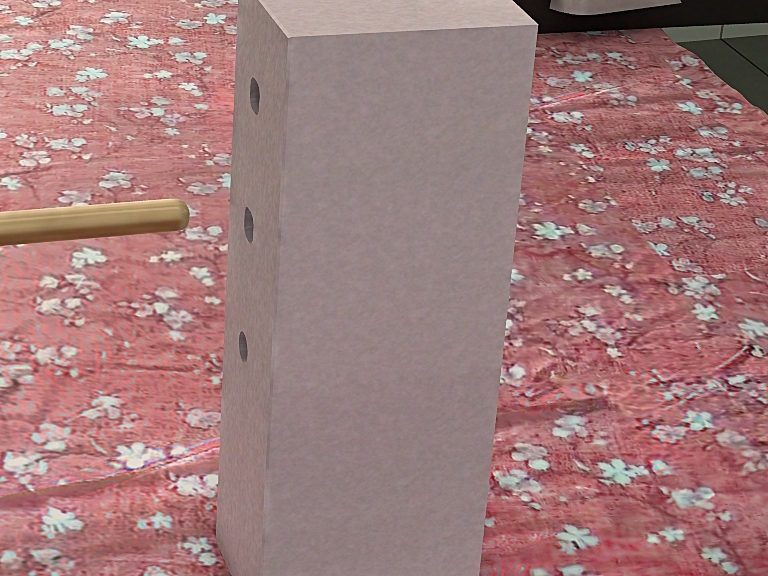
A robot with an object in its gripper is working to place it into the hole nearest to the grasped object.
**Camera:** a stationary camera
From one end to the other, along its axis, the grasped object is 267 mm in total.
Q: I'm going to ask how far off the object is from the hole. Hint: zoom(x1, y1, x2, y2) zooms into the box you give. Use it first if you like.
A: zoom(0, 80, 260, 340)
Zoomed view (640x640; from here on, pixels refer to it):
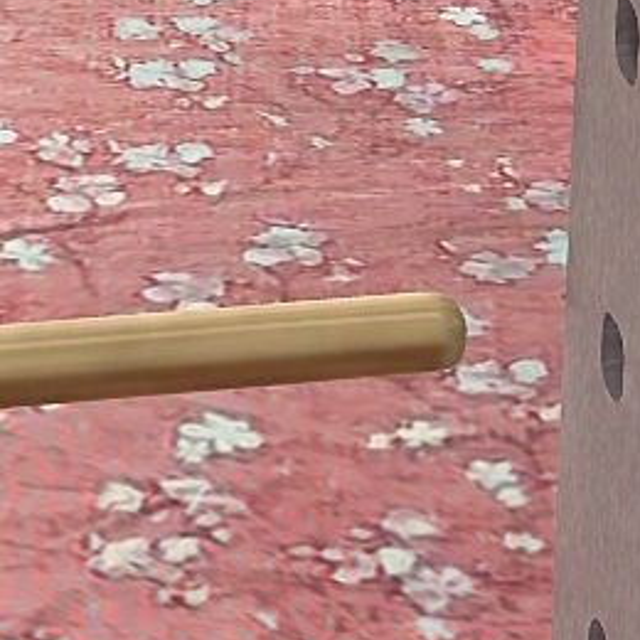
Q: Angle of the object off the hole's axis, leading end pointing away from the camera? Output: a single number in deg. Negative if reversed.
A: 1
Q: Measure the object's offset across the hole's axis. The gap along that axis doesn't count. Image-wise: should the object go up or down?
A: Down
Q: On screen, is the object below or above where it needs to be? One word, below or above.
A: above
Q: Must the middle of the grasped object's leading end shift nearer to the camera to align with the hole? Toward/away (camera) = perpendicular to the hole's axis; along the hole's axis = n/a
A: no
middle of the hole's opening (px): (612, 358)
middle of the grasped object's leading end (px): (463, 329)
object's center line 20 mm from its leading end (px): (251, 346)
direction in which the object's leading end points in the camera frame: [0.94, -0.09, 0.33]
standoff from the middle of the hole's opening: 15 mm
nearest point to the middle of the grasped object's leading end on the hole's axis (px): (461, 369)
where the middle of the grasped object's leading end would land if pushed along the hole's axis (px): (614, 317)
